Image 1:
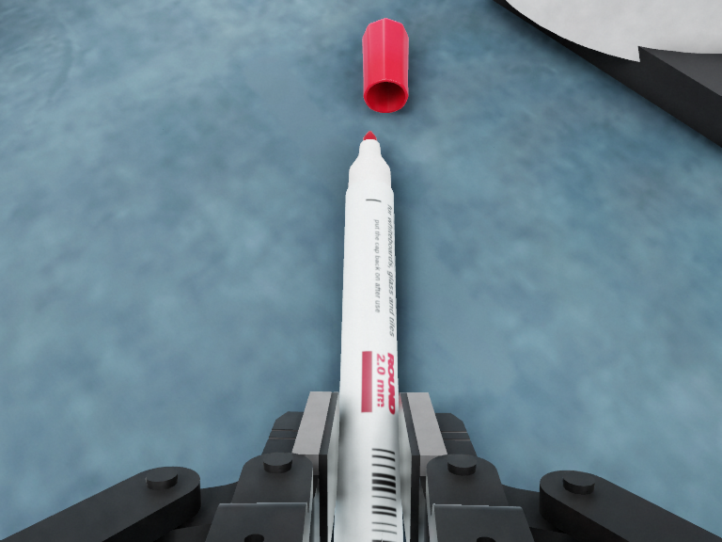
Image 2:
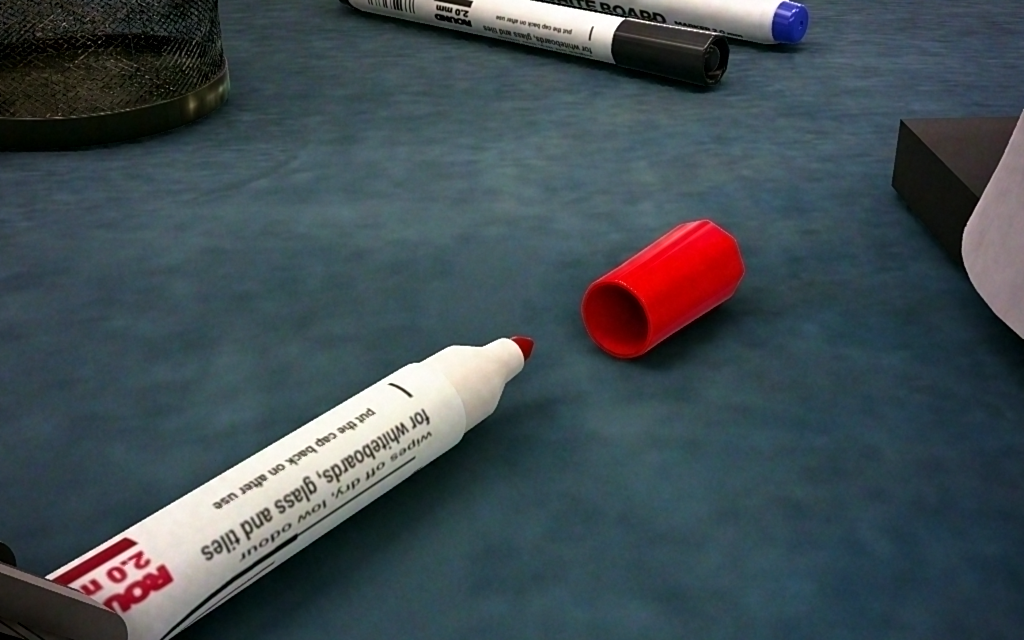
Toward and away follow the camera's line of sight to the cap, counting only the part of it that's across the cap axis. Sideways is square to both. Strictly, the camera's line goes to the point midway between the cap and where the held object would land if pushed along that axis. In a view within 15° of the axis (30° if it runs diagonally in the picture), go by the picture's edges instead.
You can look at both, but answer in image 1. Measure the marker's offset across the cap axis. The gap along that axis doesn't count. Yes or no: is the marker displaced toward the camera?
Yes

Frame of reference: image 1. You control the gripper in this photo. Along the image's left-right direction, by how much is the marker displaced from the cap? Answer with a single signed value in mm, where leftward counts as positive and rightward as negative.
+5.3 mm

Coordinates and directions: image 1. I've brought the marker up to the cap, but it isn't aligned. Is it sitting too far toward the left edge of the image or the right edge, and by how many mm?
The left edge, 5.3 mm

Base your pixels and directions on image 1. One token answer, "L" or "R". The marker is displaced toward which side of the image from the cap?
L
